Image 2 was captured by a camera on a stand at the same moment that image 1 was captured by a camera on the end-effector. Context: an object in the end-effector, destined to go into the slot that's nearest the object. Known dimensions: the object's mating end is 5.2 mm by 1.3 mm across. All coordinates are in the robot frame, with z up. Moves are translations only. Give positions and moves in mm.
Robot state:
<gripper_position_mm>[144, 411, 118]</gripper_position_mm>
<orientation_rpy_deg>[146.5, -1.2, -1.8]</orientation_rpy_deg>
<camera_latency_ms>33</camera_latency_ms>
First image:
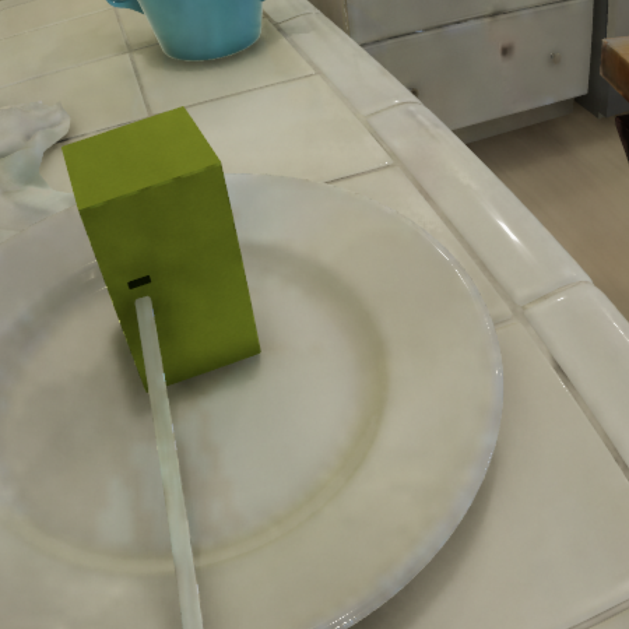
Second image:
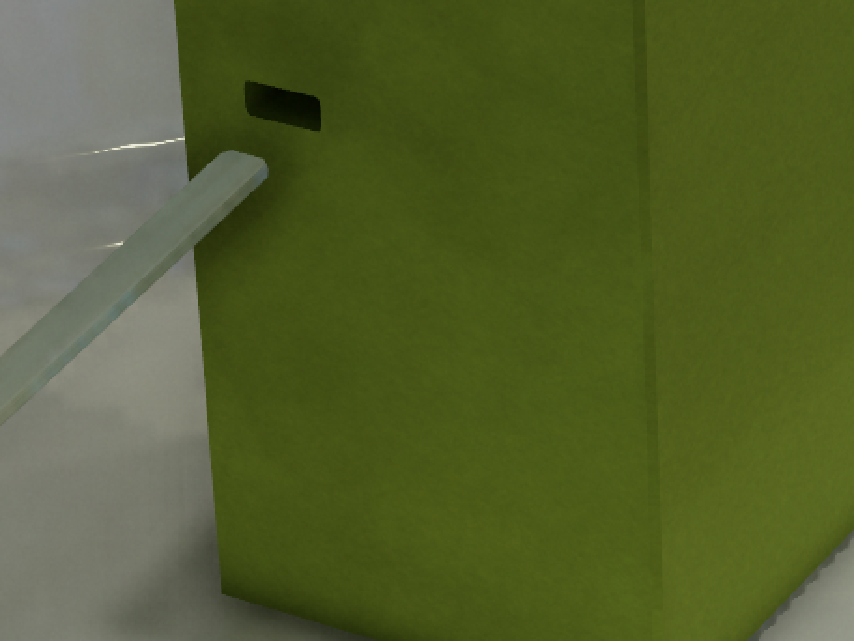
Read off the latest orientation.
[146.5, -1.2, -1.8]
